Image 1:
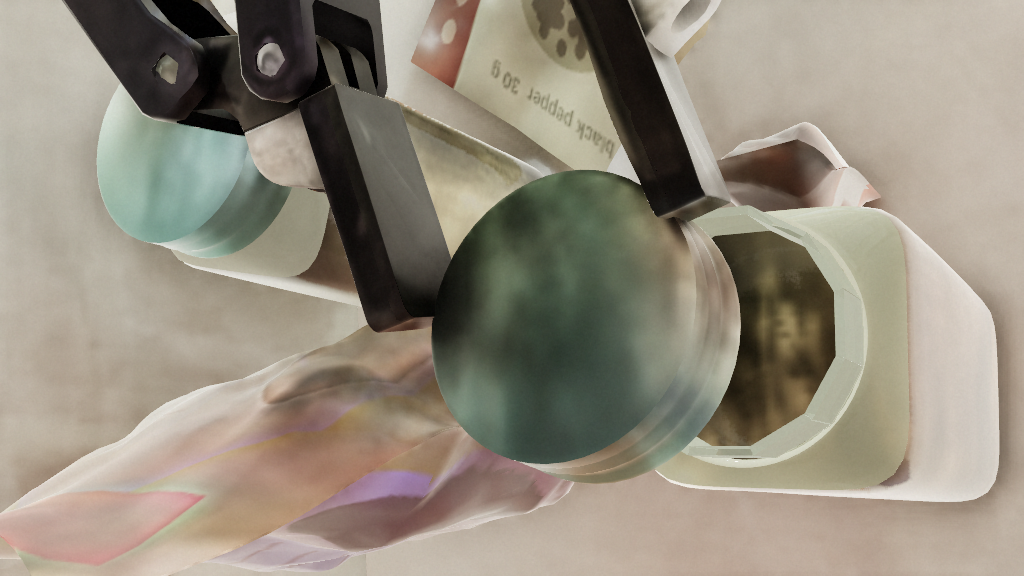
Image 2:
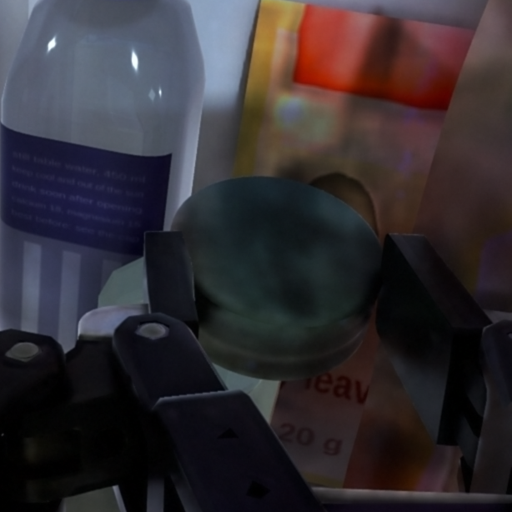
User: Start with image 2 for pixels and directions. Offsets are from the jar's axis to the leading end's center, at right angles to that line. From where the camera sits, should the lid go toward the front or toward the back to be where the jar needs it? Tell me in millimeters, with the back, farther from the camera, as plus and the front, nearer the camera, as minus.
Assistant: +0.6 mm
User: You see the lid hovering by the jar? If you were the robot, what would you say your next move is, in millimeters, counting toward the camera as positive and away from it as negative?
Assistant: -0.6 mm
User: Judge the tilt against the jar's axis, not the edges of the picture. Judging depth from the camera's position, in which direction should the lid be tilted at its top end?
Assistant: Away from the camera's position
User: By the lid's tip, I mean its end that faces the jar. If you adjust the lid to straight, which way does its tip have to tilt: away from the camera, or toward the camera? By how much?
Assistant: Toward the camera, 8.6 degrees
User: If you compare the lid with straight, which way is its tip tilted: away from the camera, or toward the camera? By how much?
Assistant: Away from the camera, 8.6 degrees
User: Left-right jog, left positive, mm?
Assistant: 16.0 mm
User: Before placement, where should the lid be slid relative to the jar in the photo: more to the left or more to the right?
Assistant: It should be slid more to the left.
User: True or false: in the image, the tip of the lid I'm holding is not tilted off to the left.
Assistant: False
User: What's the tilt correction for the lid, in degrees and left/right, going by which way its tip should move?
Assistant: 1.5° right
